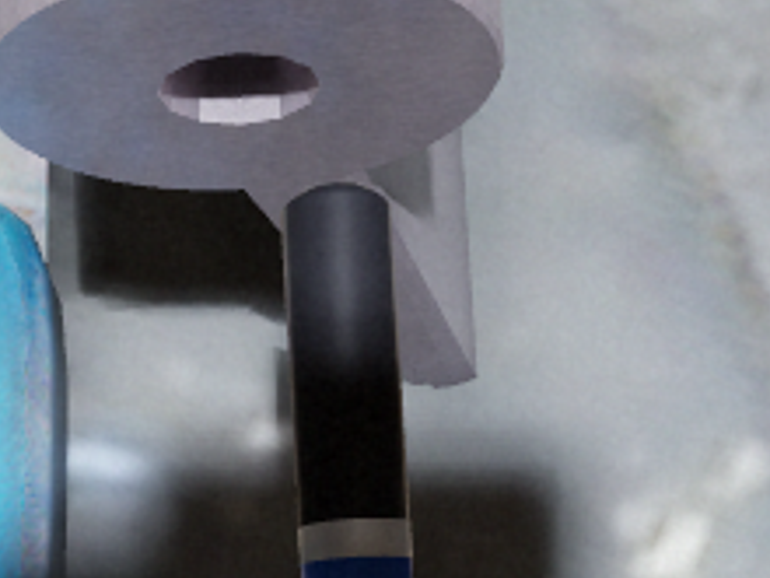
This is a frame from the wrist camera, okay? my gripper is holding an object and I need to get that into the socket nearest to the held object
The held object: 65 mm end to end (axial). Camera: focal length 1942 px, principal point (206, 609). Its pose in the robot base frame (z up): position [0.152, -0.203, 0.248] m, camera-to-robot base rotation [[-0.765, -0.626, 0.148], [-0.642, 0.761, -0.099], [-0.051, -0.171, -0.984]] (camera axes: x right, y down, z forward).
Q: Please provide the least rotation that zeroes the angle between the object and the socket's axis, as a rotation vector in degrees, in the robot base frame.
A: [4, 4, -1]
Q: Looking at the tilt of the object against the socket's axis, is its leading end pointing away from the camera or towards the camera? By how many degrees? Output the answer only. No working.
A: 5.6° towards
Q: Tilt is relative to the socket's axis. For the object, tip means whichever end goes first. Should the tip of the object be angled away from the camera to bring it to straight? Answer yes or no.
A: yes
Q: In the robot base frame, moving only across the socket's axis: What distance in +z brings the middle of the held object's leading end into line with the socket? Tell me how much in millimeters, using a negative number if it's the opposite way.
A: 3
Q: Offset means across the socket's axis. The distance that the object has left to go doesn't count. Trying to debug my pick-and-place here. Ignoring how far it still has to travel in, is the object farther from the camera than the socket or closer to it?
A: Farther
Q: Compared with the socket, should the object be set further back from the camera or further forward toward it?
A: Further forward
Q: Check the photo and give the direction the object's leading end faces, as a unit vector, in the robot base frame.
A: [0.68, -0.73, 0.10]
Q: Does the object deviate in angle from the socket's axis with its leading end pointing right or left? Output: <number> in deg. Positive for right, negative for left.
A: -0.5
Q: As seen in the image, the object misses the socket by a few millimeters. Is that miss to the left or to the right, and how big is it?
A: To the right, 6 mm
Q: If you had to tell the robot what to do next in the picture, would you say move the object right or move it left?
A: I'd say move it left.
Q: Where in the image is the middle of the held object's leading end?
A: (334, 186)
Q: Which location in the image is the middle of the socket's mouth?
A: (239, 90)
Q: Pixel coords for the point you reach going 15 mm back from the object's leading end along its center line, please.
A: (346, 402)
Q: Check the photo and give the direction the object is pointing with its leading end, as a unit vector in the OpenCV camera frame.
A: [-0.05, -1.00, 0.08]
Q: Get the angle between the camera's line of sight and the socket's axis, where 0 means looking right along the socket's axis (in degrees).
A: 65.1
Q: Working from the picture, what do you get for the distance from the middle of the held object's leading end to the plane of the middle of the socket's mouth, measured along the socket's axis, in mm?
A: 6
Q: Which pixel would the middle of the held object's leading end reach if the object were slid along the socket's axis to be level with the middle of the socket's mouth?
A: (329, 105)
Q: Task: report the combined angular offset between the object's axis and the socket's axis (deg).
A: 5.6
